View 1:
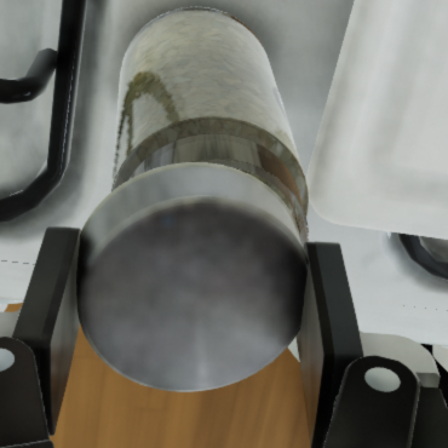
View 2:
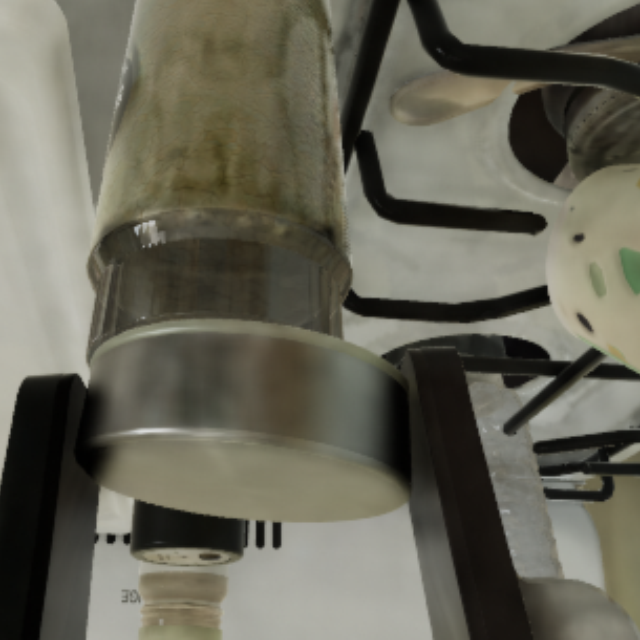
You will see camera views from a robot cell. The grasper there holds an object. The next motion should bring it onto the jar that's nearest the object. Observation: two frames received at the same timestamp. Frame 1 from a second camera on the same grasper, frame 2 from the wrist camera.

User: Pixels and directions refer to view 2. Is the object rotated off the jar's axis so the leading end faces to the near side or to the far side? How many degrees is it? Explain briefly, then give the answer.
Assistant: If it were straight, the object would be seen about 70° from end-on
It's seen about 71° from end-on
Its rear end leans 71 - 70 = 1° to the far side, so its leading end points to the near side
Answer: 1 degree to the near side

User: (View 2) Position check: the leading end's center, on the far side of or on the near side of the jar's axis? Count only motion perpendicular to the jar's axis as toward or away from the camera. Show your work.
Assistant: View 2: leading end at (249, 384), jar at (215, 370)
View 1: leading end at (188, 262), jar at (214, 244)
Let g be the gap along the axis, d the offset away from view 2's camera, and s the offset to the right in view 2
s ≈ 5.0 mm
In view 2 it looks 1.7 mm out along the axis: 0.93 g + 0.36 d - 0.01 s = 1.7
In view 1 it looks 3.0 mm out along the axis: 0.54 g - 0.82 d - 0.19 s = 3.0
Solving: g = 3.0 mm, d = -2.9 mm
Answer: Near side

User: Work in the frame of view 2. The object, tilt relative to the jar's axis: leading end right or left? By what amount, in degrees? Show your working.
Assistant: Leading end at (249, 384)
10 mm back along its center line: (242, 458)
If it were straight, that would be at (248, 457)
The difference has a component of 5.6 px left
At about 7.41 px/mm, that's 5.6 / 7.41 = 0.8 mm
Its rear end leans asin(0.8 / 10) = 5° that way, so its leading end points right
Answer: 5 degrees right
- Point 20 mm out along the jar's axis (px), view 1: (220, 303)
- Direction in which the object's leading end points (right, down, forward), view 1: [-0.12, -0.47, 0.88]
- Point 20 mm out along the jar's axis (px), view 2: (208, 520)
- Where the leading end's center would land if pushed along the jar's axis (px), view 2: (249, 364)
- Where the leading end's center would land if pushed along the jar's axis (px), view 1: (187, 254)
